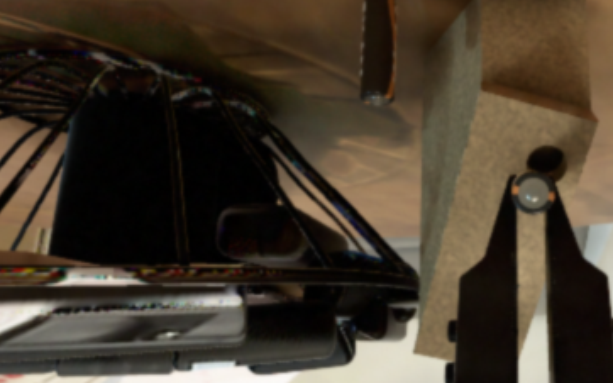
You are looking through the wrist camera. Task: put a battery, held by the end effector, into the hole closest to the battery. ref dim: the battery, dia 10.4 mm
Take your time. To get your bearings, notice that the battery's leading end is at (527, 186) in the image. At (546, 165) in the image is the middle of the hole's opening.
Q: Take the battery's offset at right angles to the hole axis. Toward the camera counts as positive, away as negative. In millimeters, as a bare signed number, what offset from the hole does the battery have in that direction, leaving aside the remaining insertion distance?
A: -4.5
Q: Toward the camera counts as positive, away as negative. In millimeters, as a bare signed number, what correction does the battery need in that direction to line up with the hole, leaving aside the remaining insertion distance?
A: 4.5
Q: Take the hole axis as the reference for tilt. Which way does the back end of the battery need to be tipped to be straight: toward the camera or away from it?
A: The back end needs to be tipped away from the camera.
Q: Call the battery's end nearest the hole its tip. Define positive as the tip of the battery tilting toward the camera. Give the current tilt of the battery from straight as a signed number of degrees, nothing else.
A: -17
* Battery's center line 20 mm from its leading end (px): (530, 188)
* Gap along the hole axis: 2.9 mm
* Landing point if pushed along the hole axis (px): (527, 183)
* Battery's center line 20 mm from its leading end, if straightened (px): (531, 210)
